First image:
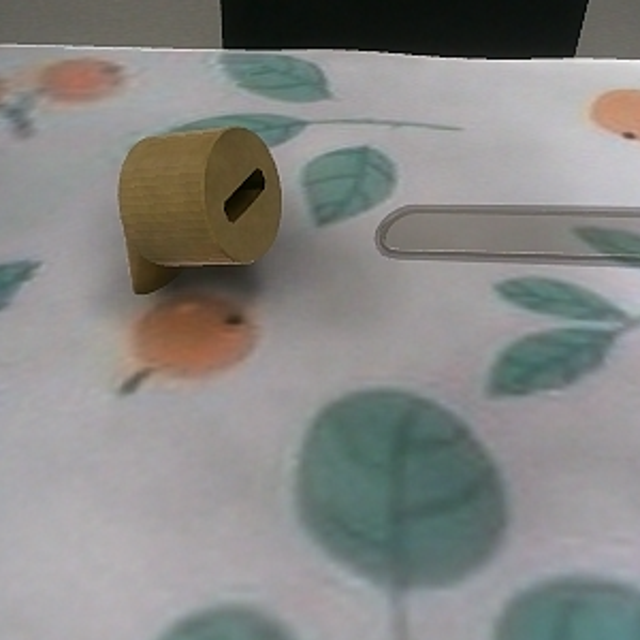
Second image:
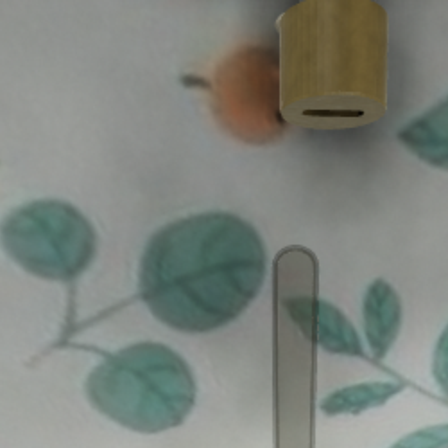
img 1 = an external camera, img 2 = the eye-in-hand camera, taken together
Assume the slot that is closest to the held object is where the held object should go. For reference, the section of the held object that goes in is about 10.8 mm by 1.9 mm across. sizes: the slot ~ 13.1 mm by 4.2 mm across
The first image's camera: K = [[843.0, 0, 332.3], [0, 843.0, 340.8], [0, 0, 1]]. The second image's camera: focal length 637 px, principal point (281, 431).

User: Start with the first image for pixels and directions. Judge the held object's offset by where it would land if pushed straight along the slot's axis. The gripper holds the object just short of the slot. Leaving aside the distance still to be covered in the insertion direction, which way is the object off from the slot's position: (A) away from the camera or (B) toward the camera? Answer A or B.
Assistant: B
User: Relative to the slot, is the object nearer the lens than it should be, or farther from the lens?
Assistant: Nearer
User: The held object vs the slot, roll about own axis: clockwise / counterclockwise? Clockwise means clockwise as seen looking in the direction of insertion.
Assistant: Counterclockwise
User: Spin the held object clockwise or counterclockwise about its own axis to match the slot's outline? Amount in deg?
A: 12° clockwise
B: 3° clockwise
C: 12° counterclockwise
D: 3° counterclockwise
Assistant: A
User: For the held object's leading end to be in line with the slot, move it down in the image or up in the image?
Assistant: Up
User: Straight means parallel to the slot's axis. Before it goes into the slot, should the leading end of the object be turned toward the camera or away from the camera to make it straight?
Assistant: away
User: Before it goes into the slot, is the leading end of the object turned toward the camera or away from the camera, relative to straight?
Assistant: toward
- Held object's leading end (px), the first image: (377, 230)
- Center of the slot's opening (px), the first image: (245, 195)
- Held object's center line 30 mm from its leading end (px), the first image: (589, 238)
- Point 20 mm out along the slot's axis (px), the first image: (352, 188)
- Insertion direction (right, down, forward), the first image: [-0.87, -0.03, 0.49]
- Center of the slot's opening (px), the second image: (333, 113)
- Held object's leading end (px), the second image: (295, 244)
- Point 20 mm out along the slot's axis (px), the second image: (332, 212)
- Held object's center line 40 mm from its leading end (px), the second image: (294, 420)
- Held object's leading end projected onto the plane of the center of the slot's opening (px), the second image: (295, 117)
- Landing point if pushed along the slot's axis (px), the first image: (229, 236)
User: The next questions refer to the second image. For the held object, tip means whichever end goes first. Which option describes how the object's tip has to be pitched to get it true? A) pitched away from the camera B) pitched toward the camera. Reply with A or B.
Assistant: A
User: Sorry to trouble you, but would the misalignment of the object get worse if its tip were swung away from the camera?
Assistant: No
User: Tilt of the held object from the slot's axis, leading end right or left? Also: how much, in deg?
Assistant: Right, 1°
